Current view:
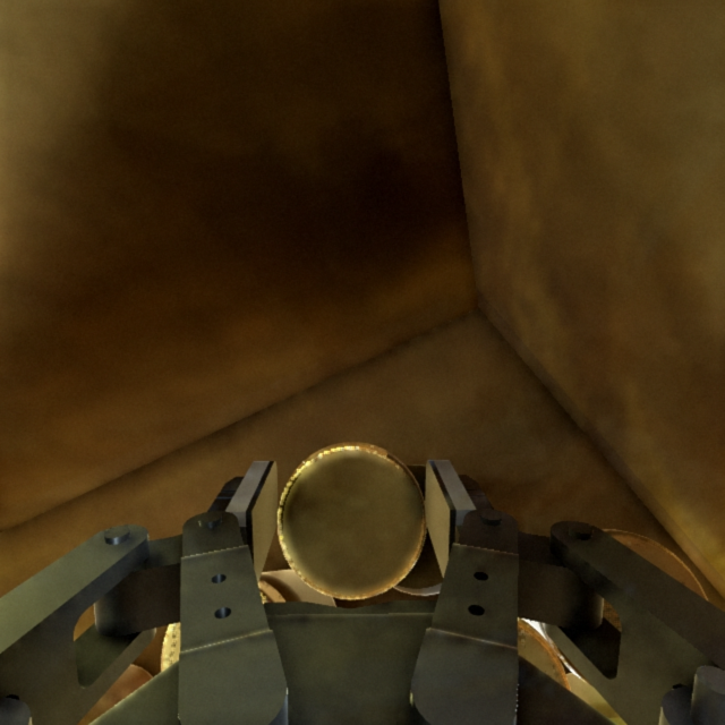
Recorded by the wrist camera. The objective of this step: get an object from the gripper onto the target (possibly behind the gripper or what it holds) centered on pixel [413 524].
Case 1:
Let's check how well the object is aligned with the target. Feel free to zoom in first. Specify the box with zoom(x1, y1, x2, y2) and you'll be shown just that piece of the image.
zoom(190, 330, 580, 720)
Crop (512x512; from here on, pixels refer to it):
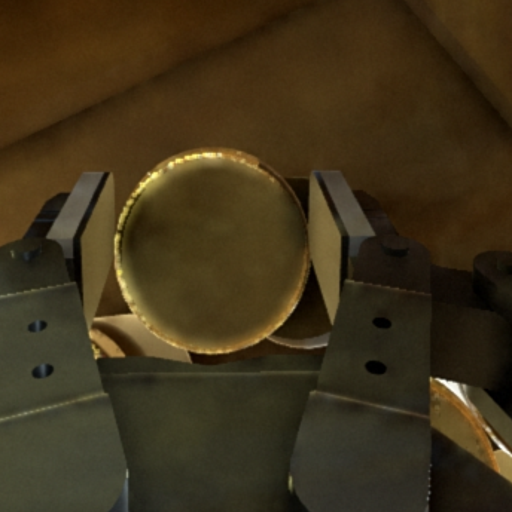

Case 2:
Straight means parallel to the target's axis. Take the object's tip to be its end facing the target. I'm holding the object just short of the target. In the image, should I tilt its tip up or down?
Down

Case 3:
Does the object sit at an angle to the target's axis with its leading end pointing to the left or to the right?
left

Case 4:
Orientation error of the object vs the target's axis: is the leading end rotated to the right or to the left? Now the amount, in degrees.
12° left

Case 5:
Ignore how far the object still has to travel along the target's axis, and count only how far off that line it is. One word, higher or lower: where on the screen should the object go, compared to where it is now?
lower

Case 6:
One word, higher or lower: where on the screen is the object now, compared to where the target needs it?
higher
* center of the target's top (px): (293, 254)
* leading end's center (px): (213, 243)
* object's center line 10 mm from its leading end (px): (212, 250)
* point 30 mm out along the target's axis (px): (279, 249)
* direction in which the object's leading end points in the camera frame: [-0.01, 0.16, 0.99]

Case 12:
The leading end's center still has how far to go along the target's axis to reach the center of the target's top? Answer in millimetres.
Unclear from nearly end-on: roughly 3 to 23 mm. A side view would settle it.
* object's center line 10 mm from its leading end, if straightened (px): (204, 241)
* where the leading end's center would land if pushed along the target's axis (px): (223, 246)
